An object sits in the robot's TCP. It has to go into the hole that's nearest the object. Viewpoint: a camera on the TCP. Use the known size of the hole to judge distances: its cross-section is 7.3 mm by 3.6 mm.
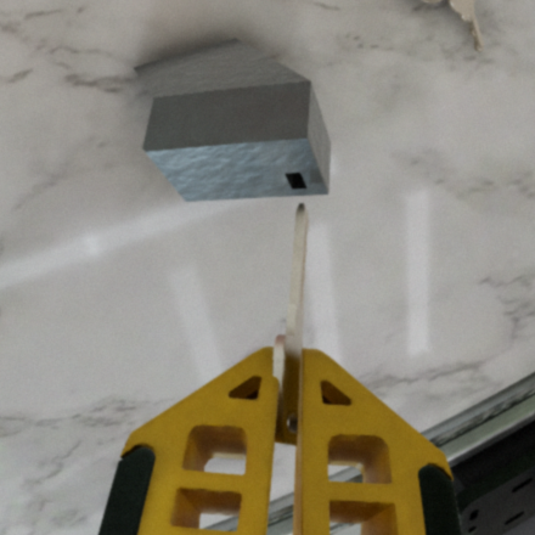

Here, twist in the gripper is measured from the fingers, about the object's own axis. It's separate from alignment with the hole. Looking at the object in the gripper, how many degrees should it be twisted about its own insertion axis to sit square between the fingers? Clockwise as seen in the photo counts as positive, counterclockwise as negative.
14.4°

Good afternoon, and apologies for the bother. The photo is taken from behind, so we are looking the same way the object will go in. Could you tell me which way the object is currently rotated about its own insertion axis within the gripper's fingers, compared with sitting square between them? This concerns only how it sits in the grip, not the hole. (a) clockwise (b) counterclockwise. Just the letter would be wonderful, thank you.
b

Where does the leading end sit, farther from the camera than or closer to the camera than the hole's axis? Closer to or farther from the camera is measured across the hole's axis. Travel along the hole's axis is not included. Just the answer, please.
farther

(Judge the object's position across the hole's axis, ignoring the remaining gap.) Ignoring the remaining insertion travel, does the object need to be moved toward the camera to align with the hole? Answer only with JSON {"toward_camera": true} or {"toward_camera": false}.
{"toward_camera": true}

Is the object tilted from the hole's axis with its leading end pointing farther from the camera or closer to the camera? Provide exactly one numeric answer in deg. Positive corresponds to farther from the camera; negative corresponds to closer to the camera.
-2.9

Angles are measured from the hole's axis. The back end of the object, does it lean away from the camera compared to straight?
Yes

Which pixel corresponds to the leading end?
(303, 206)

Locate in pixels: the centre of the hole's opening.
(296, 181)

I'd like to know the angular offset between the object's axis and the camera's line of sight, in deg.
66.4

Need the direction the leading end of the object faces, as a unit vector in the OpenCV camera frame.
[0.06, -0.92, 0.38]

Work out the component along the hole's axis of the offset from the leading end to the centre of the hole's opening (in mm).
5.0

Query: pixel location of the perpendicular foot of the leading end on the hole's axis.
(294, 200)

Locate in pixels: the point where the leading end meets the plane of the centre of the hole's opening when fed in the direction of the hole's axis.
(304, 186)

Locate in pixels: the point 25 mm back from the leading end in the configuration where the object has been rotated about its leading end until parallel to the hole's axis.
(296, 313)
